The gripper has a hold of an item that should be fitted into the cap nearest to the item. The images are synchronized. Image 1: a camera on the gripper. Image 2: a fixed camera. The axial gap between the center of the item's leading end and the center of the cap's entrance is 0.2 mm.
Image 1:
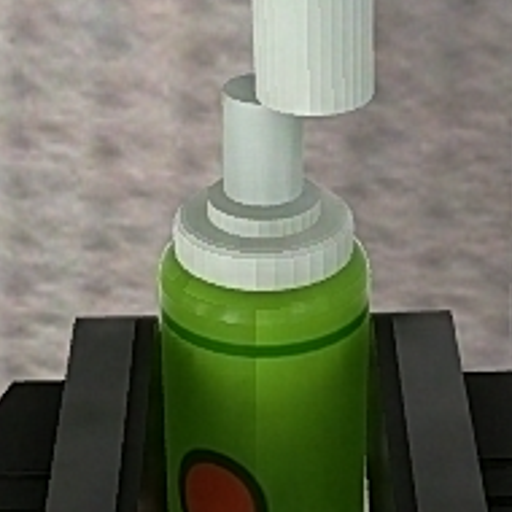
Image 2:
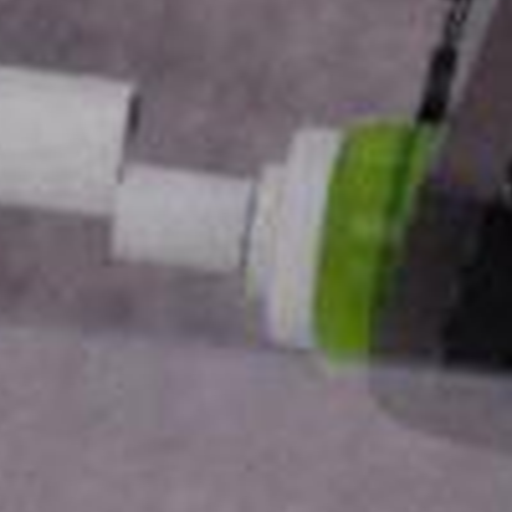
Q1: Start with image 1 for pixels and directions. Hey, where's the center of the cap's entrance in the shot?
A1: [314, 92]

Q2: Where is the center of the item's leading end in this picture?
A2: [263, 88]

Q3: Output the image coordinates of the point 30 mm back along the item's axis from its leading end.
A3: [266, 406]

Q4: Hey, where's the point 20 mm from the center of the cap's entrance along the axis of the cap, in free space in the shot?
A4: [319, 314]

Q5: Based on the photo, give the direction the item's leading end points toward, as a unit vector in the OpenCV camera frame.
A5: [0.02, -0.89, -0.46]

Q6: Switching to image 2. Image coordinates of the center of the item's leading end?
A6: [120, 208]

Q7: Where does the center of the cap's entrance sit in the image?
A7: [127, 150]

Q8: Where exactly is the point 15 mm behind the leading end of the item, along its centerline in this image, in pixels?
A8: [340, 241]

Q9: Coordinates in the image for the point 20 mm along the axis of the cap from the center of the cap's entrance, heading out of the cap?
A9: [420, 186]

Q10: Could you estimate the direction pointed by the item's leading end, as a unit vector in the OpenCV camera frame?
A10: [-0.99, -0.15, 0.08]

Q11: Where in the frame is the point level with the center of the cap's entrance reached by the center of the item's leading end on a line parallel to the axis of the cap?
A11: [118, 208]

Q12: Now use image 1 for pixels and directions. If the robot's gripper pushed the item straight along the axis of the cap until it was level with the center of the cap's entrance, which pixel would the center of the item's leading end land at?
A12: [263, 85]

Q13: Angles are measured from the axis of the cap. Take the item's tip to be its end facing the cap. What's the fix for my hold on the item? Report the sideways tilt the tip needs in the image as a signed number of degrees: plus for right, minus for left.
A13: -1.6°

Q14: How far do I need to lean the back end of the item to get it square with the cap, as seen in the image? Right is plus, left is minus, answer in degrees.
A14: 1.6°

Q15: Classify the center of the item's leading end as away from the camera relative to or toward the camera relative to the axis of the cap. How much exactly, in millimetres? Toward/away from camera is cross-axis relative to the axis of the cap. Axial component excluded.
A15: away, 1.6 mm

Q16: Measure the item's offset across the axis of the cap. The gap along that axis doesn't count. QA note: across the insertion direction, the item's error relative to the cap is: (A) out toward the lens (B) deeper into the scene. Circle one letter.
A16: B

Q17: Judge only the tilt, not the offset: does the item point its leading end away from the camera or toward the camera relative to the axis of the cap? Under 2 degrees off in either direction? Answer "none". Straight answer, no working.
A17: none
